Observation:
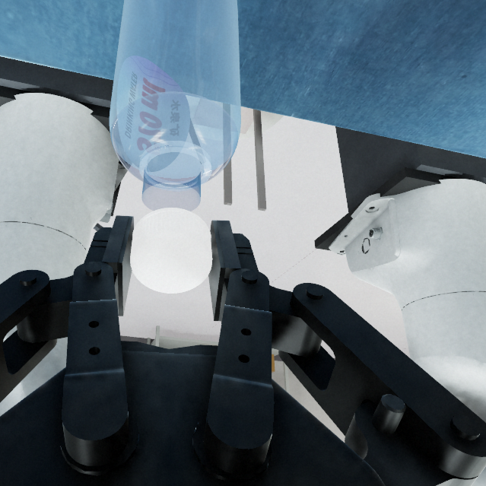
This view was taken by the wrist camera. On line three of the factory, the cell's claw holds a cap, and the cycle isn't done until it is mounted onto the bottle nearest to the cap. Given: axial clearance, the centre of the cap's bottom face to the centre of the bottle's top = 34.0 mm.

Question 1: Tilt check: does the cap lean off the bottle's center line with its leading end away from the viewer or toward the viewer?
away
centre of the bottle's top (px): (175, 171)
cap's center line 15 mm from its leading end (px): (171, 265)
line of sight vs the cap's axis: 37 degrees
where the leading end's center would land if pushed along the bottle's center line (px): (174, 171)
